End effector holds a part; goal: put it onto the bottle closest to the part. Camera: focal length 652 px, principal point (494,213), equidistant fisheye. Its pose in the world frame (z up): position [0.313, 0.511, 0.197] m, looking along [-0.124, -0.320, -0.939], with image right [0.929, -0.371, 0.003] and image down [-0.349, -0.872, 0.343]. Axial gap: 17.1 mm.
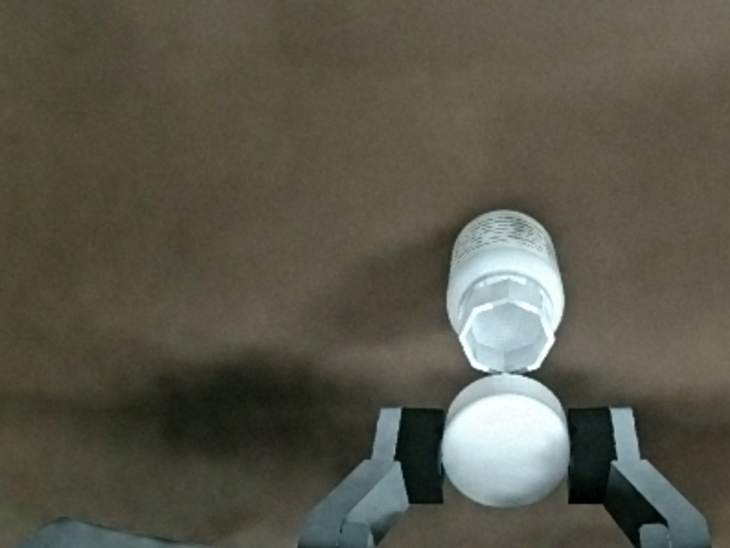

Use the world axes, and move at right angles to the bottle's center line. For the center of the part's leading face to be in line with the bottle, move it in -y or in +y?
+y

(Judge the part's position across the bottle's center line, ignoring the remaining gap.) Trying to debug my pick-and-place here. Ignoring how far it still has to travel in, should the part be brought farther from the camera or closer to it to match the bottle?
Closer

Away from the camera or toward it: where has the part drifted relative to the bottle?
Away from it

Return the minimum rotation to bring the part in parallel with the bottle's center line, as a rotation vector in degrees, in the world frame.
[13, -4, 0]

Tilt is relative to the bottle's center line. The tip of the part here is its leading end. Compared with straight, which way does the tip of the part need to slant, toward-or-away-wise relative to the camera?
Toward the camera

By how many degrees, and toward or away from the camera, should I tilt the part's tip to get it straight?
13.5 degrees, toward the camera.

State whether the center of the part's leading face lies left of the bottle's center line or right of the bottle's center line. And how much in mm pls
Left, 1.0 mm

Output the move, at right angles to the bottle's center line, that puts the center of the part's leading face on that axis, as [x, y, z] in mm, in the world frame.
[6.2, 14.5, 0.0]

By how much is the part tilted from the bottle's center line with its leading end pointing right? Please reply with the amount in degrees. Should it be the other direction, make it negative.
0.3

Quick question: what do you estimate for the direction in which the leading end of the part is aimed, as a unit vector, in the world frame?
[-0.07, -0.22, -0.97]

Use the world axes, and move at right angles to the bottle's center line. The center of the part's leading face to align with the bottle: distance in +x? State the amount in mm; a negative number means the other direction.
6.2

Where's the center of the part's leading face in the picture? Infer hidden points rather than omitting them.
(505,429)

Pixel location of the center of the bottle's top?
(506,339)

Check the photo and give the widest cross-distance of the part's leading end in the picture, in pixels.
120 px

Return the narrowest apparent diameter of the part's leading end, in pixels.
106 px

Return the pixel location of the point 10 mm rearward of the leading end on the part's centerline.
(506,447)

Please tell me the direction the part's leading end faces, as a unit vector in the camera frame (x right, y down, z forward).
[0.01, -0.11, 0.99]

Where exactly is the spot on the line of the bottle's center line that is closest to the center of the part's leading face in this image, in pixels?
(508,376)
